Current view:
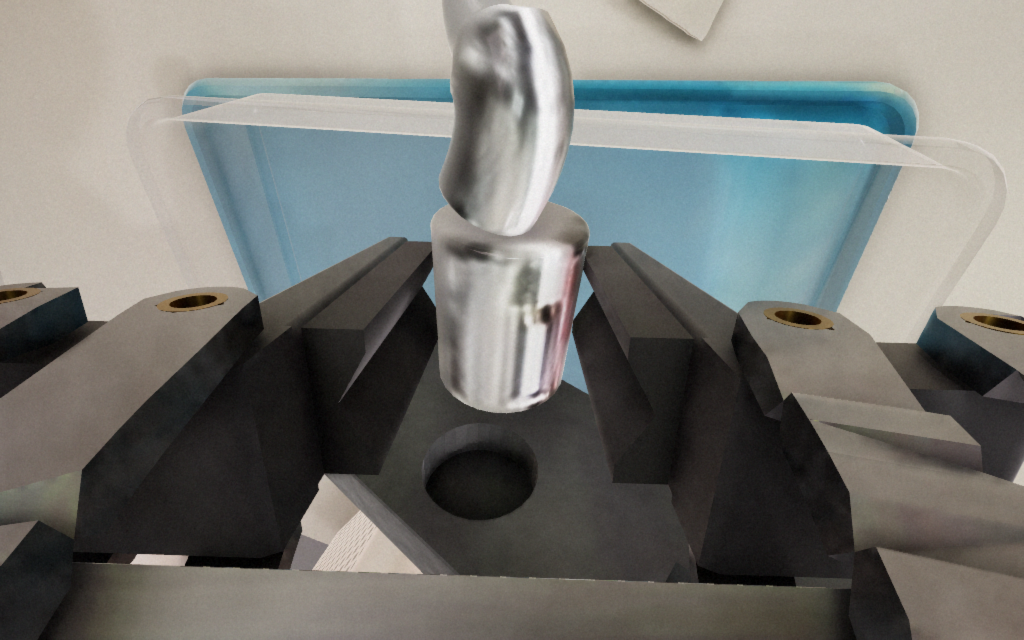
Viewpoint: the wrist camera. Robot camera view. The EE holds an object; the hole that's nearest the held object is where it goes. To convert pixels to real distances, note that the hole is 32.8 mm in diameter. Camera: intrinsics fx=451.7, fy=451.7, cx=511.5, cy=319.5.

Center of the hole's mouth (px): [480, 466]
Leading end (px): [501, 369]
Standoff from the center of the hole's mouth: 32.3 mm
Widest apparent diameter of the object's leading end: 123 px
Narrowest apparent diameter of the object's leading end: 82 px
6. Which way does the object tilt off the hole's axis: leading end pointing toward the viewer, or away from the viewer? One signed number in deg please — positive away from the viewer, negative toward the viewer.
1
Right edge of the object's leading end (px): [562, 372]
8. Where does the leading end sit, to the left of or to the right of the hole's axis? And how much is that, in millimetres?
Right, 4.1 mm
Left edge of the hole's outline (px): [422, 464]
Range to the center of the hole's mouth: 13.6 cm
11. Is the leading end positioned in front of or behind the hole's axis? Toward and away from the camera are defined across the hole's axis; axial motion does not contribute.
Behind
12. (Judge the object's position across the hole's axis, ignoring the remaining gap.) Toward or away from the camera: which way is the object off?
Away from the camera
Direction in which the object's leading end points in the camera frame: [-0.06, 0.82, 0.57]
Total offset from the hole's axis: 6.7 mm
